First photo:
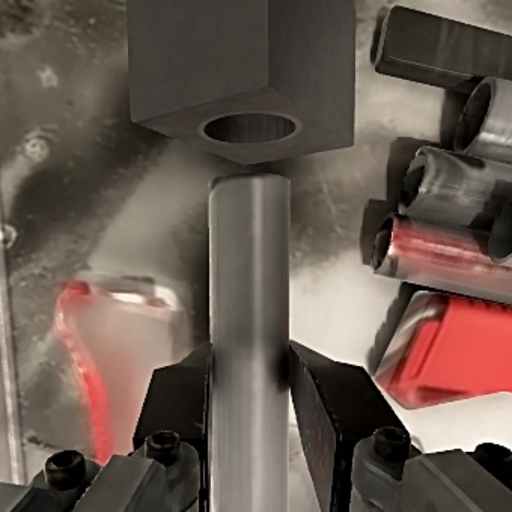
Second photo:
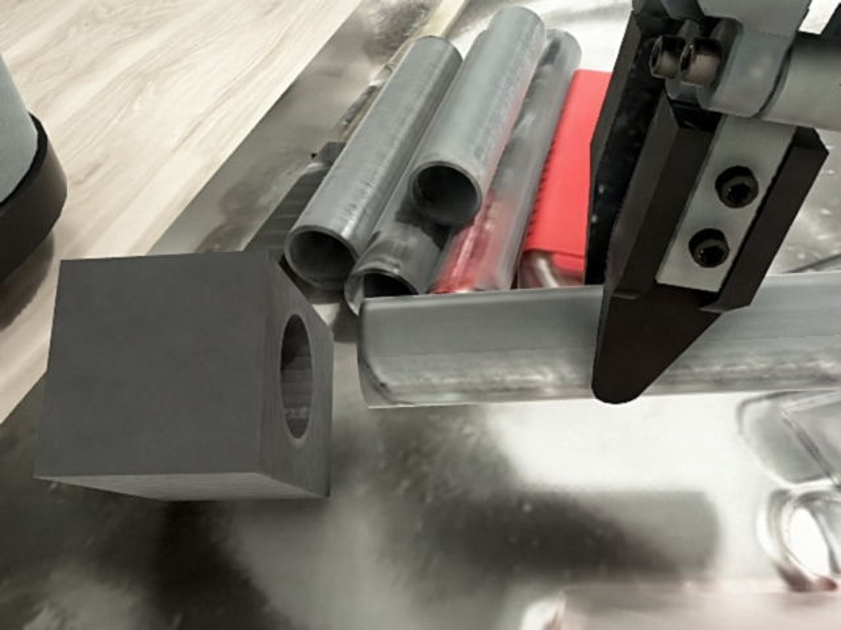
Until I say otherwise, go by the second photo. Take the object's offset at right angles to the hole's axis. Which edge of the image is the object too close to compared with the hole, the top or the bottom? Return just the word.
top
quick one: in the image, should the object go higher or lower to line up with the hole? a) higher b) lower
b
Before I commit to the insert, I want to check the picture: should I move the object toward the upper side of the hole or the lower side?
Move it toward the lower side in the picture.
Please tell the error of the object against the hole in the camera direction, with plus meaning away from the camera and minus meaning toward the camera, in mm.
-5 mm
